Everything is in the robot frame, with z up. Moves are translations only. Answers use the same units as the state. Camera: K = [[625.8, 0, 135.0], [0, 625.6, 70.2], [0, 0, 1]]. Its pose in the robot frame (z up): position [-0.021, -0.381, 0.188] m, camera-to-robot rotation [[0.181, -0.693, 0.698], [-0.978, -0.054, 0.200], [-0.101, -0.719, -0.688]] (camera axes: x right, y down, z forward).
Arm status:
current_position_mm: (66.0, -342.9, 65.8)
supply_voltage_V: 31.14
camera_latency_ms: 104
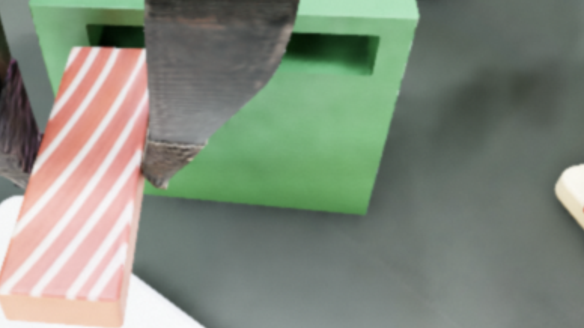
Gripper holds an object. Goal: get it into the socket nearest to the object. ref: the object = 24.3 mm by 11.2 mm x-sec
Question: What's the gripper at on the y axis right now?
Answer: -342.9 mm
